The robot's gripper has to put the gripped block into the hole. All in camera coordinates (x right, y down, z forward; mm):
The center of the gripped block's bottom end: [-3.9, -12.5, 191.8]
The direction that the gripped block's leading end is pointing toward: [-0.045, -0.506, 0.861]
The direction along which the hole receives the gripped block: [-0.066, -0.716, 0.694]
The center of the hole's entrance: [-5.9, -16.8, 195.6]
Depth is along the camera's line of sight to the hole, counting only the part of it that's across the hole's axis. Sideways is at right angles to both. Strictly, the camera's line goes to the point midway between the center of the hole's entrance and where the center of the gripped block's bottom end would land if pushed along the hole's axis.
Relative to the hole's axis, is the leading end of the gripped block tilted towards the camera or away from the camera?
Away

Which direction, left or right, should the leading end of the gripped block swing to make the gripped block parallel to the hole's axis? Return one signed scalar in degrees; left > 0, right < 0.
1

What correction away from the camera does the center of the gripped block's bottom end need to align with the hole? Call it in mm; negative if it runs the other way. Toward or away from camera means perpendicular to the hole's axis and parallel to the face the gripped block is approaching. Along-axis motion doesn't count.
-0.3

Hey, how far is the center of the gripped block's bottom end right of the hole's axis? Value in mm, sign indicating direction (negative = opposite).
1.7
